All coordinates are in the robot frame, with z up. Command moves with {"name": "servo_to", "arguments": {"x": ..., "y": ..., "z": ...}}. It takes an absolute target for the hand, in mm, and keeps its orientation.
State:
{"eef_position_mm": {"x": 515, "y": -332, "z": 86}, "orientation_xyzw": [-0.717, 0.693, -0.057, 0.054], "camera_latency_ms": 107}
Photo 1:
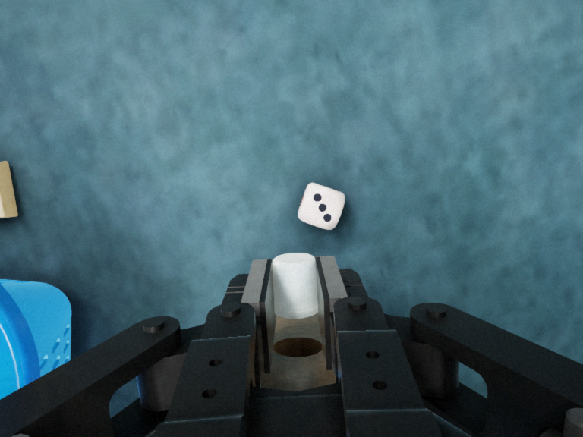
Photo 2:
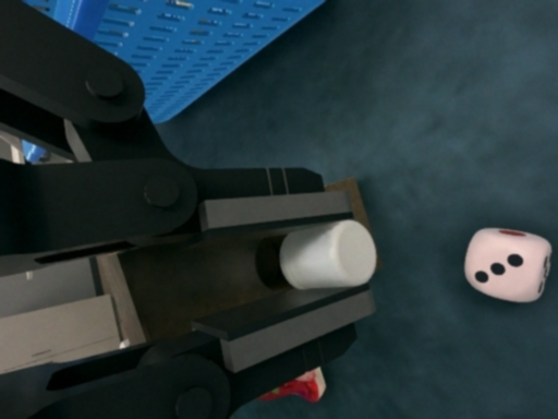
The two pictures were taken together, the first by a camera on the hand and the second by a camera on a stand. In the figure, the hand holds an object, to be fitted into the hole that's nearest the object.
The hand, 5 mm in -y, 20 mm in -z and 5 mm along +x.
{"name": "servo_to", "arguments": {"x": 520, "y": -337, "z": 66}}
